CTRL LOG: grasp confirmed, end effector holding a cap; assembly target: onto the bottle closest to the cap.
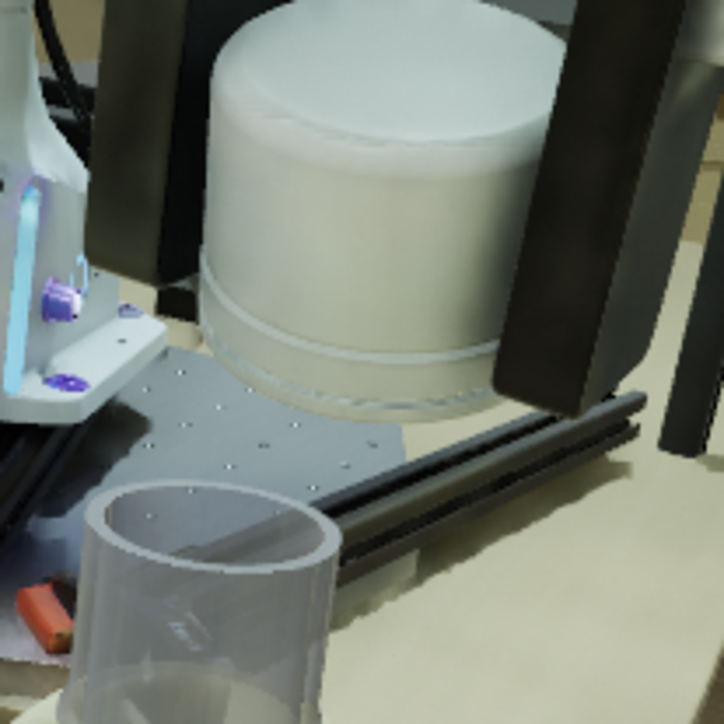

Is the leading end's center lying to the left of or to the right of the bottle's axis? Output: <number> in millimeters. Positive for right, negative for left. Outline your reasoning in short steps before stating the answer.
Leading end at [381, 321], bottle at [215, 522]
Gap along the axis ≈ 22.9 mm
Pushed straight on, it lands at [343, 564]
Its miss has a component of 132.6 px right
Scale that way ≈ 10.56 px/mm
Offset = 132.6 / 10.56 = 12.6 mm
=> 12.6

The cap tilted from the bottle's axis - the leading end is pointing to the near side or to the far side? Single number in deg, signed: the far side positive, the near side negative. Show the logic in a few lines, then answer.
If it were straight, the cap would be seen about 77° from end-on
It's seen about 57° from end-on
Its tail end leans 77 - 57 = 20° to the near side, so its leading end points to the far side
=> 20

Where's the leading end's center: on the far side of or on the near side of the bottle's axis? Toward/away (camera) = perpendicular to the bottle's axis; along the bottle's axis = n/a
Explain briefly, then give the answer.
Leading end at [381, 321], bottle at [215, 522]
Gap along the axis ≈ 22.9 mm
Pushed straight on, it lands at [343, 564]
Its miss has a component of 24.3 px to the near side
Scale that way ≈ 3.76 px/mm
Offset = 24.3 / 3.76 = 6.5 mm
=> Near side

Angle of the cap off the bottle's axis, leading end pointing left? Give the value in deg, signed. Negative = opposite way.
-5
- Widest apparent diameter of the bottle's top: 257 px
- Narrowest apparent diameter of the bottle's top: 90 px
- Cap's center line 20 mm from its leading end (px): [398, 102]
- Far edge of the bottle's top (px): [225, 480]
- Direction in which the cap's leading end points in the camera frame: [-0.04, 0.70, 0.71]
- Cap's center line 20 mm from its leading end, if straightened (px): [418, 79]
